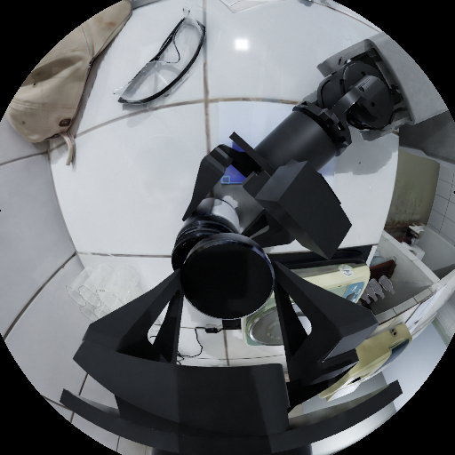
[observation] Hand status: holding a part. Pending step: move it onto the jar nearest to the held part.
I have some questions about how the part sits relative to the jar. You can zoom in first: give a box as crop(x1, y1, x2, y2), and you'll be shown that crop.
crop(110, 170, 320, 380)
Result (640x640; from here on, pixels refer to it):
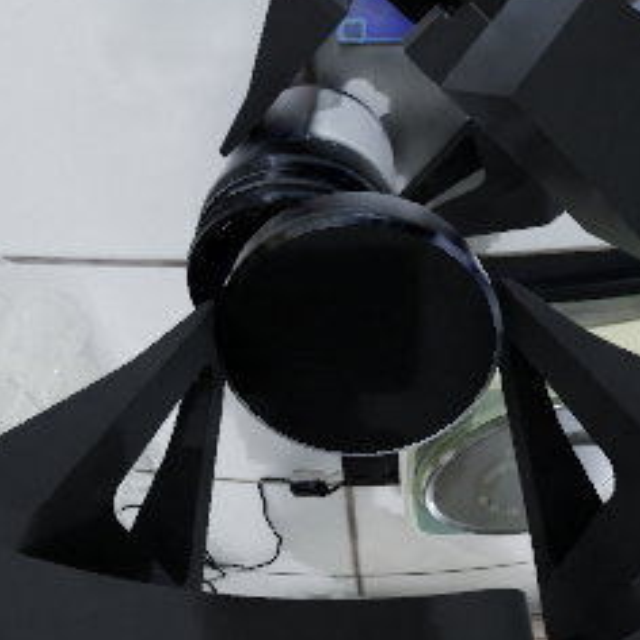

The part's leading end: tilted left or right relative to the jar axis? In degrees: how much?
1 deg right

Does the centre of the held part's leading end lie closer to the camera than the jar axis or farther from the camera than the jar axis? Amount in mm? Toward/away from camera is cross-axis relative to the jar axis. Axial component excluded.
5 mm closer

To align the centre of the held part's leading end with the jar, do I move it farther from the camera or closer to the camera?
Farther

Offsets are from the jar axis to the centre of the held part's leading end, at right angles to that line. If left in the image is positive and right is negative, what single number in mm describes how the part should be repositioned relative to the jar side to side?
+18 mm

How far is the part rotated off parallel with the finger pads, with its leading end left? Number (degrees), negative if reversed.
0

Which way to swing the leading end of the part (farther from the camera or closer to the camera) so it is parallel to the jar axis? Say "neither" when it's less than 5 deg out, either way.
Closer

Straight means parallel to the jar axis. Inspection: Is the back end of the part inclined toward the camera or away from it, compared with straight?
The back end is inclined 12° toward the camera.

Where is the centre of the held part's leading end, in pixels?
[358, 317]

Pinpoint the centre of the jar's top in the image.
[290, 297]

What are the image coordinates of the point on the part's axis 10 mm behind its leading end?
[358, 338]

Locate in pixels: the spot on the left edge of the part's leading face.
[226, 303]

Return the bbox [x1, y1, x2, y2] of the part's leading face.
[227, 191, 487, 417]

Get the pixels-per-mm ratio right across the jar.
3.8

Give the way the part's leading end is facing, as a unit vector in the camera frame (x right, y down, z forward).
[0.00, -0.24, 0.97]

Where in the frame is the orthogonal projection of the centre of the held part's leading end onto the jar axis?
[285, 324]

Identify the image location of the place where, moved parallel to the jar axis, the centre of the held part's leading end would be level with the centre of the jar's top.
[358, 290]
